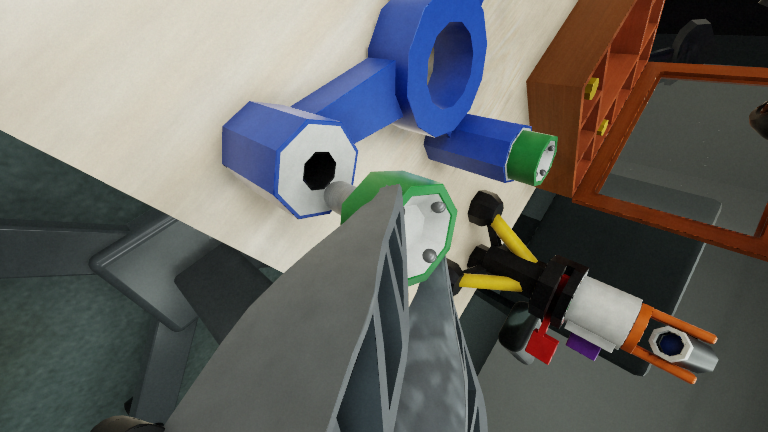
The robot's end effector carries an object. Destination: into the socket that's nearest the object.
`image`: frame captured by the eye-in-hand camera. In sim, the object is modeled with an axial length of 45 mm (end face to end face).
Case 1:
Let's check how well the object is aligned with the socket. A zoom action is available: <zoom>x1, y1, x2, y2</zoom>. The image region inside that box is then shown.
<zoom>290, 130, 400, 240</zoom>
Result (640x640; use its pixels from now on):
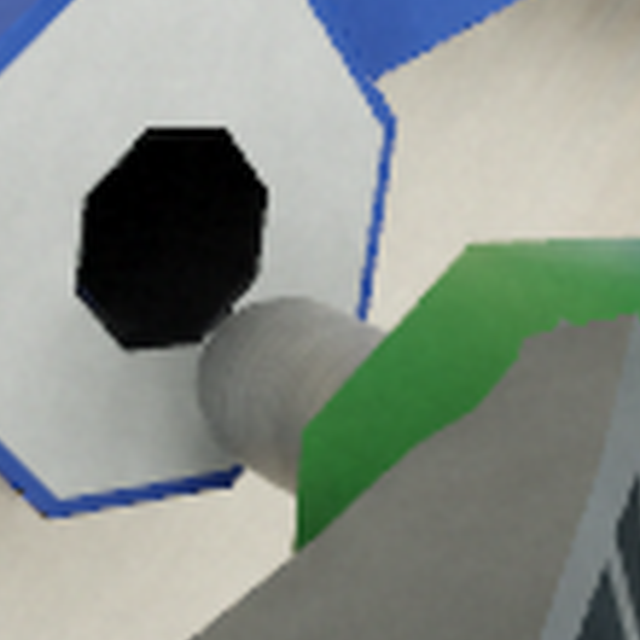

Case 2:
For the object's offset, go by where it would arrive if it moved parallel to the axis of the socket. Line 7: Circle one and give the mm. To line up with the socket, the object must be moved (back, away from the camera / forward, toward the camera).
Forward, toward the camera, 6.9 mm

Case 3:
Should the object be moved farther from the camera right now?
No

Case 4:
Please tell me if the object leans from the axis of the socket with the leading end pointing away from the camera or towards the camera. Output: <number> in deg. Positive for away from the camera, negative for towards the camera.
10

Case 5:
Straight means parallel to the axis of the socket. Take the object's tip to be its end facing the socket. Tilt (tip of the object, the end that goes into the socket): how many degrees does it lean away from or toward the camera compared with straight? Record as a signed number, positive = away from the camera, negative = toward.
10°
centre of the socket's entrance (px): (174, 240)
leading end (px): (260, 372)
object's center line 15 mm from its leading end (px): (392, 441)
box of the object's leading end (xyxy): [187, 292, 329, 450]
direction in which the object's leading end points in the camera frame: [-0.62, -0.32, 0.71]
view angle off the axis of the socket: 41 degrees
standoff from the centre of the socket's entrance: 4.8 mm
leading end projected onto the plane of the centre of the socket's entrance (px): (213, 349)
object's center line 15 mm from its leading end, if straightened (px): (420, 452)
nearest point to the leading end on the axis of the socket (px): (222, 261)
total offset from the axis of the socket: 8.6 mm
